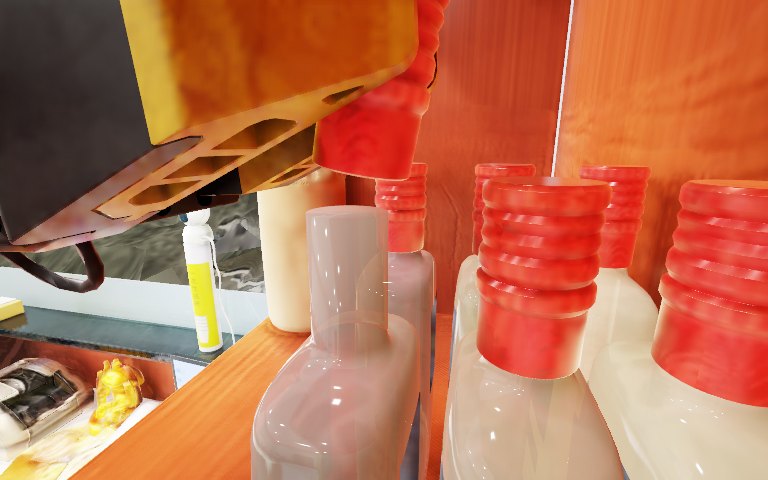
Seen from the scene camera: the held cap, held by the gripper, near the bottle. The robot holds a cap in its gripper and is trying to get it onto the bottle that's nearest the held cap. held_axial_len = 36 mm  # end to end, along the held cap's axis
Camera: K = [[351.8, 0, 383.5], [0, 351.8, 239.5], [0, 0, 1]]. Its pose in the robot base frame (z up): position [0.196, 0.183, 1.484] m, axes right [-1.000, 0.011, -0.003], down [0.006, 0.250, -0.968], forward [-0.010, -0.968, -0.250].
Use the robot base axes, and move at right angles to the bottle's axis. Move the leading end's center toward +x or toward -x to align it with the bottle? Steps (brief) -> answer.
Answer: Move to the right ≈ -3.2 mm, along [-1.00, -0.07, 0.00]
Move further from the camera ≈ 2.1 mm, along [0.07, -1.00, 0.00]
x: -3.2 × -1.0 + 2.1 × 0.07 = 3.3 mm
So: +x

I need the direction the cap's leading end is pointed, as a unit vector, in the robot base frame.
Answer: [0.18, -0.06, -0.98]

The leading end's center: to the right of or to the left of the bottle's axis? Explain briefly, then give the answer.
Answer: Leading end at [361, 170], bottle at [347, 211]
Gap along the axis ≈ 9.1 mm
Pushed straight on, it lands at [361, 212]
Its miss has a component of 14.4 px to the right
Scale that way ≈ 4.53 px/mm
Offset = 14.4 / 4.53 = 3.2 mm
So: Right

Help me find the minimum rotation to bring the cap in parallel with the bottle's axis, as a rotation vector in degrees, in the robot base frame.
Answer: [3, 10, 0]

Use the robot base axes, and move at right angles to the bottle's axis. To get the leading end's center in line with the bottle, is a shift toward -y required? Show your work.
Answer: Move to the right ≈ -3.2 mm, along [-1.00, -0.07, 0.00]
Move further from the camera ≈ 2.1 mm, along [0.07, -1.00, 0.00]
y: -3.2 × -0.07 + 2.1 × -1.0 = -1.9 mm
So: Yes

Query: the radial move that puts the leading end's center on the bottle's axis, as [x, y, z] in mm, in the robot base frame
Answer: [3.3, -1.8, 0.0]

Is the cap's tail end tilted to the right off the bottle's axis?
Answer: Yes

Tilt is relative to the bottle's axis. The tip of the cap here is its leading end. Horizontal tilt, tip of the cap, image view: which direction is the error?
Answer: Left

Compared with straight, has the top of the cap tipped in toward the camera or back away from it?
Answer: It has tipped 4 degrees in toward the camera.

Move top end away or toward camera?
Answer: away
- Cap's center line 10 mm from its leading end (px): [368, 121]
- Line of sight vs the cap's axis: 83°
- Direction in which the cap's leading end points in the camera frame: [-0.18, 0.94, 0.30]
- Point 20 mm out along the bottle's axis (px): [344, 117]
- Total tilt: 11°
